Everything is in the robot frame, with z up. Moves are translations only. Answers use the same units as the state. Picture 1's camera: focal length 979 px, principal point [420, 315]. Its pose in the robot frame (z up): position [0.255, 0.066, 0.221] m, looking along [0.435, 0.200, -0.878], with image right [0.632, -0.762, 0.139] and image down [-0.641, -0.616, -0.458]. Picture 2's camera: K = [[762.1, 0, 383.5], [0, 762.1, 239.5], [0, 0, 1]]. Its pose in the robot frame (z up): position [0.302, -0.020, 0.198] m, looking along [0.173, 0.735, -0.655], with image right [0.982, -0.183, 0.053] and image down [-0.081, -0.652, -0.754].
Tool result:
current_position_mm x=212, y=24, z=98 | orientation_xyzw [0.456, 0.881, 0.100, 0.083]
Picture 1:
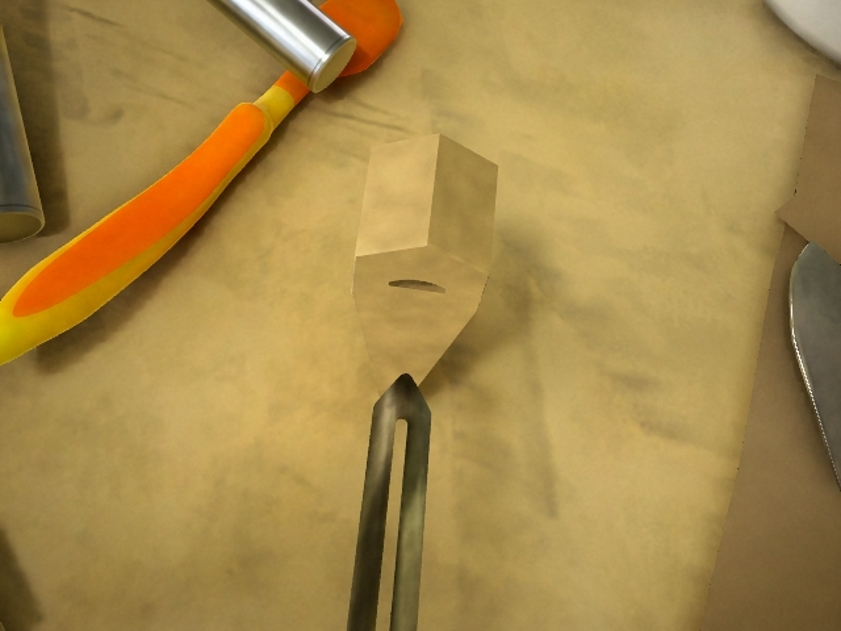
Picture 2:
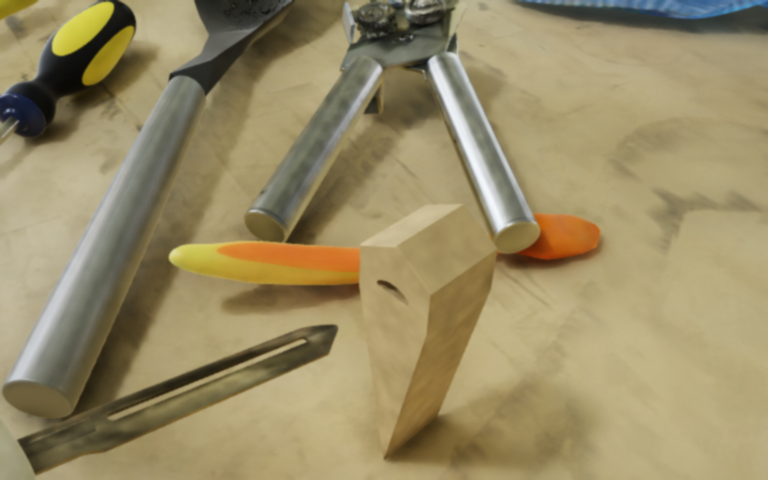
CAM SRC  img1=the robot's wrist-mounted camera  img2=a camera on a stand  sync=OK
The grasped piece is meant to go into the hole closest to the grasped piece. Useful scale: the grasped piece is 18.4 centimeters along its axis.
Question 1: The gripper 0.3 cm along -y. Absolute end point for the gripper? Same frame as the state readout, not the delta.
x=212, y=21, z=98
